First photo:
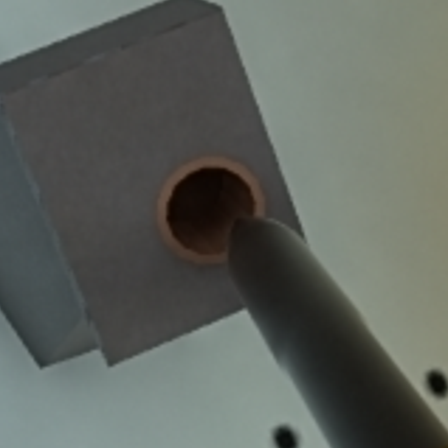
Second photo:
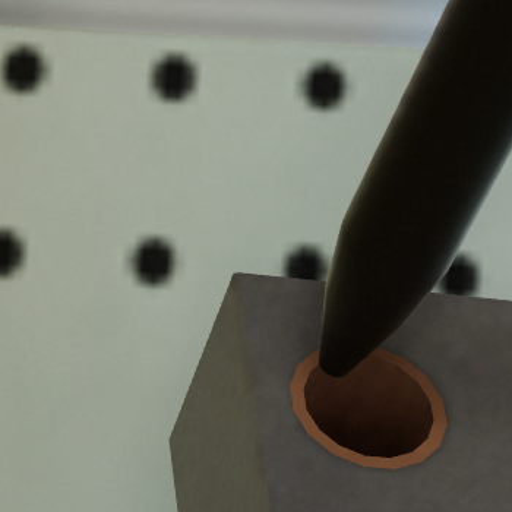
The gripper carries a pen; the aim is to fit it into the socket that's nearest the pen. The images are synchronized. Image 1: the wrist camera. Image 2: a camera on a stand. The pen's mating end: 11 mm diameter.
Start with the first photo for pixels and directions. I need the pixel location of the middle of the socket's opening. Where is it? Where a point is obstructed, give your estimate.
(211, 210)

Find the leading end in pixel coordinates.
(243, 226)

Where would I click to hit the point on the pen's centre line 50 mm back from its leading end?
(328, 348)

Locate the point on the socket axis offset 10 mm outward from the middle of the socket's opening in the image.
(226, 226)

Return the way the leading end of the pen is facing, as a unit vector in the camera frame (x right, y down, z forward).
[-0.21, -0.25, 0.95]

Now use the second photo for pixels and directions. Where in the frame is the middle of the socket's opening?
(368, 405)

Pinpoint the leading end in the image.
(333, 365)

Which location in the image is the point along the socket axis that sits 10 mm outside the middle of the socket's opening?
(398, 338)

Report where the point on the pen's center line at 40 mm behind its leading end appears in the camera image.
(479, 73)

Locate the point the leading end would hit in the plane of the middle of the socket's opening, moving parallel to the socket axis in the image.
(330, 373)

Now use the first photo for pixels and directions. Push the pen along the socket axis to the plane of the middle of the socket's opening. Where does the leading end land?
(241, 224)

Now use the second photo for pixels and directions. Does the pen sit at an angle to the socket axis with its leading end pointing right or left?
Left

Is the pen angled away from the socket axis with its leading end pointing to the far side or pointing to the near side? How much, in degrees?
Near side, 3°

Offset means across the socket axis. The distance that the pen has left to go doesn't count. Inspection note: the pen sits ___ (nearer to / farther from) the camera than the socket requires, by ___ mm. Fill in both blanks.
Farther from, 1.9 mm

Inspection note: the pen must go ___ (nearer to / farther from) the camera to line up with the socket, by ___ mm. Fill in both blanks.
Nearer to, 1.9 mm
